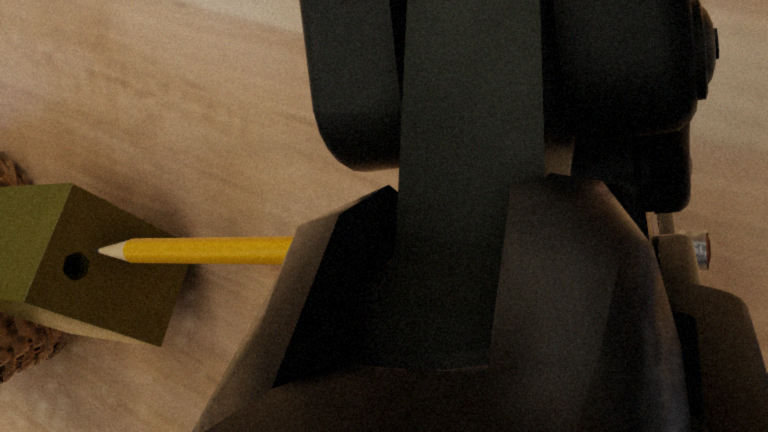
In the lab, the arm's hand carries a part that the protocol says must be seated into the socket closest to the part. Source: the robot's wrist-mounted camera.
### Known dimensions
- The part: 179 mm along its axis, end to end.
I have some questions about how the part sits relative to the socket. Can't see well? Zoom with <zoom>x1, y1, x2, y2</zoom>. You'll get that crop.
<zoom>50, 180, 170, 300</zoom>
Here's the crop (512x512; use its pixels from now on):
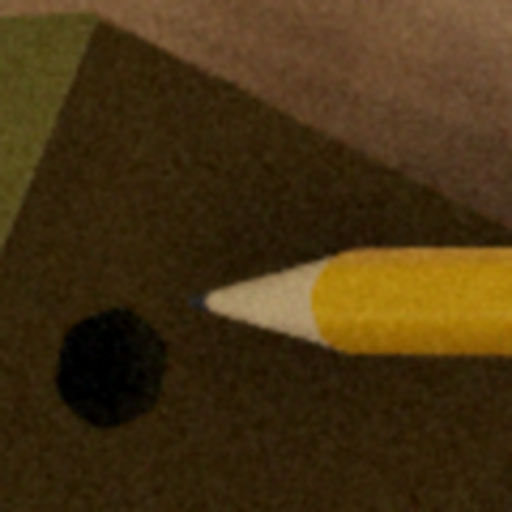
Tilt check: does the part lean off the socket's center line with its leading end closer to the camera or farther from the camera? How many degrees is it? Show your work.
Leading end at (189, 301)
20 mm back along its center line: (371, 301)
If it were straight, that would be at (356, 308)
The difference has a component of 14.2 px farther from the camera
At about 11.93 px/mm, that's 14.2 / 11.93 = 1.2 mm
Its tail end leans asin(1.2 / 20) = 3° that way, so its leading end points closer to the camera
Final answer: closer, 3°
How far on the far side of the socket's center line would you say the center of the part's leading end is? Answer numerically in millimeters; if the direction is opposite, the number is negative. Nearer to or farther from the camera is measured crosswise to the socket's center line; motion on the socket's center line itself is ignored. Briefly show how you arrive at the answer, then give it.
Leading end at (189, 301), socket at (112, 368)
Gap along the axis ≈ 6.2 mm
Pushed straight in, it lands at (140, 300)
Its miss has a component of 21.8 px farther from the camera
Scale that way ≈ 12.13 px/mm
Offset = 21.8 / 12.13 = 1.8 mm
Final answer: 1.8
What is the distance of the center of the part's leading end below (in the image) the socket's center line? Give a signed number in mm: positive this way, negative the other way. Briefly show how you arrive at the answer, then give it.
Leading end at (189, 301), socket at (112, 368)
Gap along the axis ≈ 6.2 mm
Pushed straight in, it lands at (140, 300)
Its miss has a component of 69.6 px up in the image
Scale that way ≈ 13.16 px/mm
Offset = 69.6 / 13.16 = 5.3 mm
Final answer: -5.3
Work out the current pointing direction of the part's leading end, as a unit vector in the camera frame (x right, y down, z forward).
[-0.87, 0.03, 0.49]
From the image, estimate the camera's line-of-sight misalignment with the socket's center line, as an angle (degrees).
32°
